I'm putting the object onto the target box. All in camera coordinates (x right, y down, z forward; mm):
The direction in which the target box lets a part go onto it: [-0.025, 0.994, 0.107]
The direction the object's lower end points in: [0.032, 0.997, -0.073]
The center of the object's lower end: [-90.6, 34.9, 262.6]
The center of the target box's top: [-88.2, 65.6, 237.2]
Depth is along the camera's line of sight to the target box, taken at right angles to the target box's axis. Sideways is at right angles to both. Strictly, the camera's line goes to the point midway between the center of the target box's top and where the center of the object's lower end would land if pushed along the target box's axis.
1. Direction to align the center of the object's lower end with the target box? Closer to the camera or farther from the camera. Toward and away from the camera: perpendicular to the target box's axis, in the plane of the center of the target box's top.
Closer
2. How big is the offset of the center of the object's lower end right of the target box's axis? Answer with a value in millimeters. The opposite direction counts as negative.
6.7
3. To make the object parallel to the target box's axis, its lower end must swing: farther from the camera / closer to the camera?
Farther
